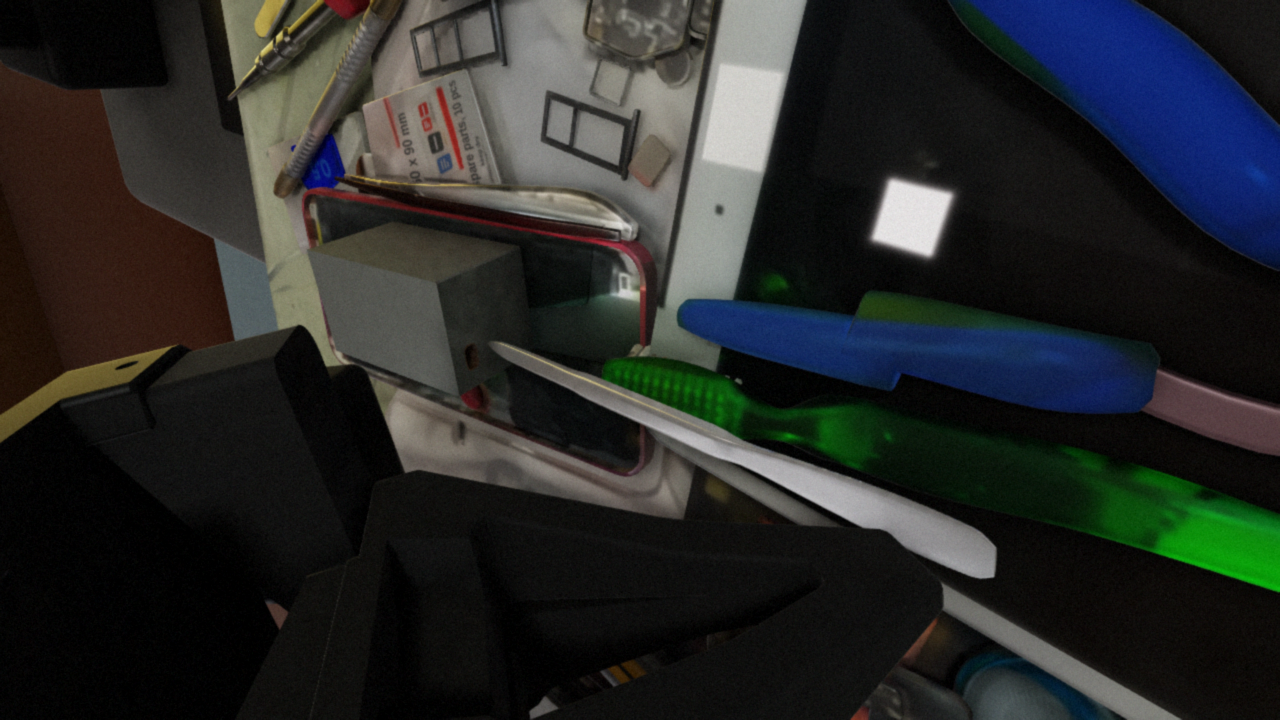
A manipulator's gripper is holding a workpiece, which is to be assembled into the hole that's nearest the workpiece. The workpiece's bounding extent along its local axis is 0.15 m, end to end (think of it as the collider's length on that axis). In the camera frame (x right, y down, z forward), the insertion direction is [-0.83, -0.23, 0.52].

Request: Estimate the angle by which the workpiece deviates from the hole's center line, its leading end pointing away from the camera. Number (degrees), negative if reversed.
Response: 18

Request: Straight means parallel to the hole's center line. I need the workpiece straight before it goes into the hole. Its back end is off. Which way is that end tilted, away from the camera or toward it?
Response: Toward the camera.

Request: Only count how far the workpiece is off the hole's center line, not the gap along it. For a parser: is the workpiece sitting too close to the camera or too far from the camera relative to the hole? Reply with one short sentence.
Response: It is too far from the camera.

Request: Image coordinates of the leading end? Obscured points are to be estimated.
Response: [488, 343]

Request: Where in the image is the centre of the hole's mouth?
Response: [471, 356]

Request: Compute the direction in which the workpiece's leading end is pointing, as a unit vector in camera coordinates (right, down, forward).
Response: [-0.62, -0.21, 0.75]

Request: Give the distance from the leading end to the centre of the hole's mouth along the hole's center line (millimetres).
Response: 1.0

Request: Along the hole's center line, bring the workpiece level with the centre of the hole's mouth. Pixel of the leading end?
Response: [486, 342]
